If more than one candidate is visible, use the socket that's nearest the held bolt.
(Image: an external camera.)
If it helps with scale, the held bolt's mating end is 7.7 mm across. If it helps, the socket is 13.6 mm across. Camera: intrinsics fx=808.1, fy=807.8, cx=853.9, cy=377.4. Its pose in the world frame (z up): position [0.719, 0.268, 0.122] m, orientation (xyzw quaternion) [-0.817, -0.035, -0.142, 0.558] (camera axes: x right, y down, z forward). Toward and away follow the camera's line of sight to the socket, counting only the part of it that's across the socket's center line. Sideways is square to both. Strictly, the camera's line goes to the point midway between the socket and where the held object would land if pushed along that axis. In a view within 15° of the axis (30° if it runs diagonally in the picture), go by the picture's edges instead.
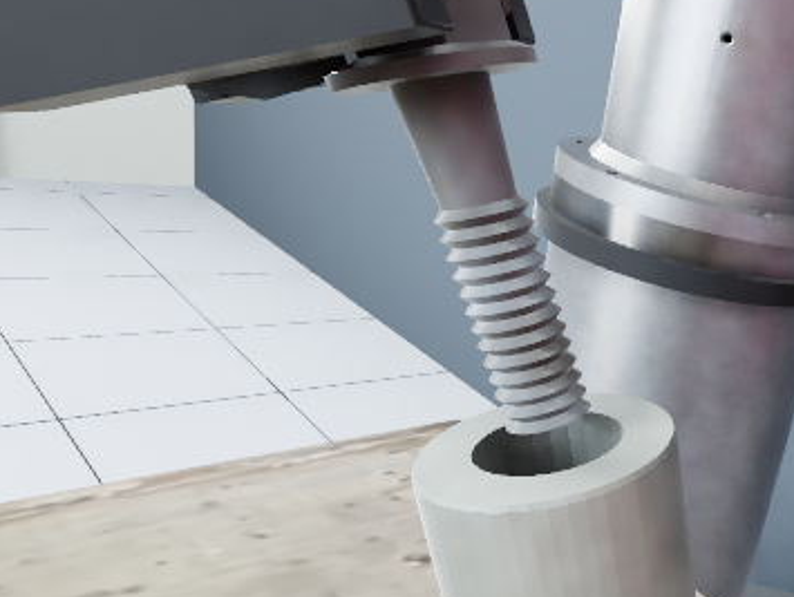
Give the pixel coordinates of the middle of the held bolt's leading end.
(549, 415)
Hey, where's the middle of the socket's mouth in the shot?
(549, 441)
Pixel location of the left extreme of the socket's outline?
(470, 455)
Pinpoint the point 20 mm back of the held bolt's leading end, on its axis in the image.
(479, 202)
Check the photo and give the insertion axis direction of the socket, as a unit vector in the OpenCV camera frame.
[0.02, 0.93, 0.38]
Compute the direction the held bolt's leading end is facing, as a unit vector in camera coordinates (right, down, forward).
[0.16, 0.92, 0.36]
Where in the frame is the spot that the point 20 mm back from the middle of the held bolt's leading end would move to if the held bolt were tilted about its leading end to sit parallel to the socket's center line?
(509, 200)
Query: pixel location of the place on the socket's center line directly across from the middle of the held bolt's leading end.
(544, 416)
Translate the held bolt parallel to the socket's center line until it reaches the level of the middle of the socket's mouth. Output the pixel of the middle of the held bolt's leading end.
(553, 439)
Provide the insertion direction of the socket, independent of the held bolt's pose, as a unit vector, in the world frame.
[0.29, 0.00, -0.96]
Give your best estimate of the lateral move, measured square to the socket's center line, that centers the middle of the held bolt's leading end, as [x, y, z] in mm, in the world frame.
[-0.3, -0.2, -0.1]
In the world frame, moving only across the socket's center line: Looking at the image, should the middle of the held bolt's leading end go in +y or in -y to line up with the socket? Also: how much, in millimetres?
0.2 mm -y
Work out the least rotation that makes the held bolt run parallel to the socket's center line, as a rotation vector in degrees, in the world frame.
[2, 8, 1]
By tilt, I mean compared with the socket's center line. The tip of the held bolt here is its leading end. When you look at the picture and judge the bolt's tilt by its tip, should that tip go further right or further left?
The tip should go further left.
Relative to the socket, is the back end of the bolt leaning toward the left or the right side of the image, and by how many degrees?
Toward the left side, 7 degrees
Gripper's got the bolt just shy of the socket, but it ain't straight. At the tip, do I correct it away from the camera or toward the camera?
Away
